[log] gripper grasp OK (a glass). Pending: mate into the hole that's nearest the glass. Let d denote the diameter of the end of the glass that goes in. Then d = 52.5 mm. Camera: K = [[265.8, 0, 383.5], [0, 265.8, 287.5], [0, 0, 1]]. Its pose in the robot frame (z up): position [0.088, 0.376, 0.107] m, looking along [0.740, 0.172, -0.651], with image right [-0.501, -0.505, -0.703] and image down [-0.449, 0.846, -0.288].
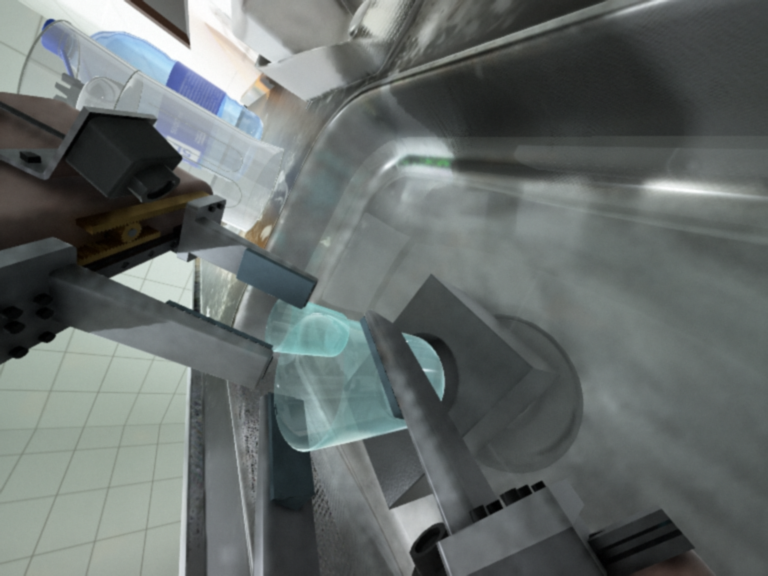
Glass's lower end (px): (409, 378)
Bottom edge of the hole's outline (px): (416, 425)
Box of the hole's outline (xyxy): [387, 332, 458, 425]
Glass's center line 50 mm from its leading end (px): (344, 377)
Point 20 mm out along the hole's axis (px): (396, 373)
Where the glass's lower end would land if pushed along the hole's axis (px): (413, 379)
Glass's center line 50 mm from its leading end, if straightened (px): (343, 371)
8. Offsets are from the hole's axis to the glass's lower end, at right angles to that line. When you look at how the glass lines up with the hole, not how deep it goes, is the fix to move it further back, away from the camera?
No
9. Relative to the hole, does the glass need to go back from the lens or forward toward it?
Forward toward the lens, 4 mm.
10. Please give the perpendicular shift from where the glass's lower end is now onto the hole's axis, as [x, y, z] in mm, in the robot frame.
[-2.1, -3.9, 0.0]
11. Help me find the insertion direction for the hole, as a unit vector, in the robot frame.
[0.00, 0.00, -1.00]
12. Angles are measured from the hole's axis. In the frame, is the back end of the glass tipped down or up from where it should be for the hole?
down
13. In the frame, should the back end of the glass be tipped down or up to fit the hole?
up
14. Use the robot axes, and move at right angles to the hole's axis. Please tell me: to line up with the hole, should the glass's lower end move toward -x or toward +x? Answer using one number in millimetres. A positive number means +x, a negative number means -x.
-2
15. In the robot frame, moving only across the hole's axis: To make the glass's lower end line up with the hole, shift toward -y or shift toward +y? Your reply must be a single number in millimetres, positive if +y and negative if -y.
-4
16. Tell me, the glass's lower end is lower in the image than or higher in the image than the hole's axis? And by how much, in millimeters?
Lower, 2 mm
